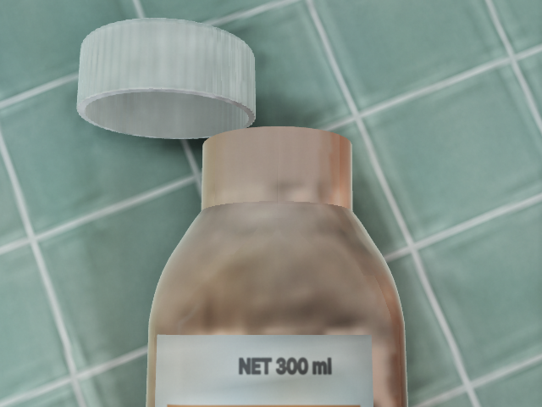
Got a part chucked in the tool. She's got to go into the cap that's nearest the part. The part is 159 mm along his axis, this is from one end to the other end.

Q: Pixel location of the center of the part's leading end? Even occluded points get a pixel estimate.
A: [277, 147]
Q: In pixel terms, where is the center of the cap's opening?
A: [168, 117]
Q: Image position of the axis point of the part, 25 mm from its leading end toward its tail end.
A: [276, 254]
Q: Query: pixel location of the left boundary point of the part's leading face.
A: [202, 145]
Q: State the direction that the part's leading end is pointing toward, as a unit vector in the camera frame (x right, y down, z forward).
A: [0.01, -0.99, 0.16]
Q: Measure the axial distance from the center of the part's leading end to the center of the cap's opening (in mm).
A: 7.1
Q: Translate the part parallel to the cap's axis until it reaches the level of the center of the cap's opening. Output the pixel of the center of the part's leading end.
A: [277, 118]
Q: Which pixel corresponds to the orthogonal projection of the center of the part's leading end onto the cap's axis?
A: [167, 147]
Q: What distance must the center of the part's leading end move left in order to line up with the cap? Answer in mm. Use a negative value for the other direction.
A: +25.5
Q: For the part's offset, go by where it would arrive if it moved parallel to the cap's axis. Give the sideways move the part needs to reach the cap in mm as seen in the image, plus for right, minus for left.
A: -25.5 mm
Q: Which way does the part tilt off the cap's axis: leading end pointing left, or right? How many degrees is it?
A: 0.4° right
